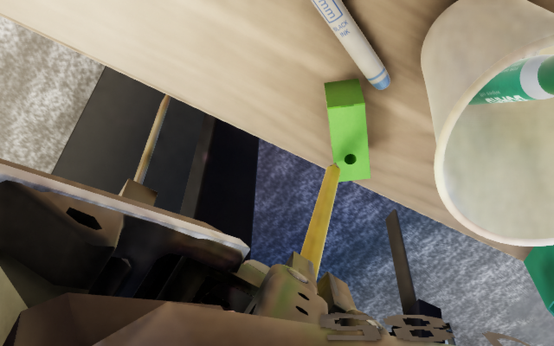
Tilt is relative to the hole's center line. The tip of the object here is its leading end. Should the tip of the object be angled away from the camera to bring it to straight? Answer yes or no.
no
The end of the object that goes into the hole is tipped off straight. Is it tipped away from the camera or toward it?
away
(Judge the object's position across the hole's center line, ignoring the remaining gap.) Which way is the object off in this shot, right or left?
It's off to the left.
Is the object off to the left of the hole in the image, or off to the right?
It's off to the left.
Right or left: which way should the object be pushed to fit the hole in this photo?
It should be pushed to the right.
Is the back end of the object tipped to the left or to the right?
left
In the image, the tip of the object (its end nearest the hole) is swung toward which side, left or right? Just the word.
right
